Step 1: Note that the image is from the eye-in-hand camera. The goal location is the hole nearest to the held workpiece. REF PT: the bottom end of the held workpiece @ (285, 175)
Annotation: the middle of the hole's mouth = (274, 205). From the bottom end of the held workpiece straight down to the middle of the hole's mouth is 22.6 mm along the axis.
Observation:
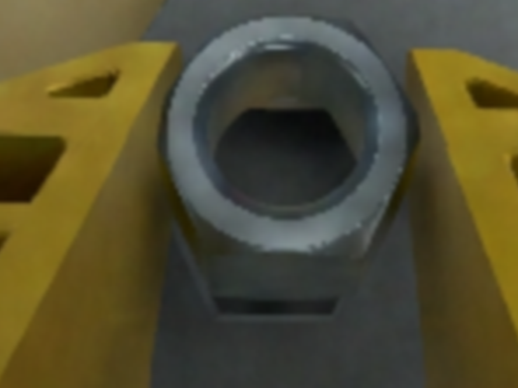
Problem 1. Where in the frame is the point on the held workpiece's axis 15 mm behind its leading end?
(287, 102)
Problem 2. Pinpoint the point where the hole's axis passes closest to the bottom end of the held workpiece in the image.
(267, 200)
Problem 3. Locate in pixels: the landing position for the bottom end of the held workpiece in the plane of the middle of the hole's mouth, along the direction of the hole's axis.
(288, 185)
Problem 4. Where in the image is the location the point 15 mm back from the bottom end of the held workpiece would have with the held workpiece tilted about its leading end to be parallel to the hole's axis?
(282, 167)
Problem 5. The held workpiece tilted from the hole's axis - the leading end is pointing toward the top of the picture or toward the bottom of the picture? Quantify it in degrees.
Down, 20°
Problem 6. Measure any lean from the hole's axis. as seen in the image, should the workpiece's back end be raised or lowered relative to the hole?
it should be lowered.
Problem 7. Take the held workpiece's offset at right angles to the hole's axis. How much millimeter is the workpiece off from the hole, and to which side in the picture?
1.7 mm to the right
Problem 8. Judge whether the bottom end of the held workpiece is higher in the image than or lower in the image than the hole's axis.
Higher
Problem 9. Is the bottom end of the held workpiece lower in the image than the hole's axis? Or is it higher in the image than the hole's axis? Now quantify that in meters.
Higher, 0.0022 m
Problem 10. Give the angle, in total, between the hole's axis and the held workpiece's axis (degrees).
20°
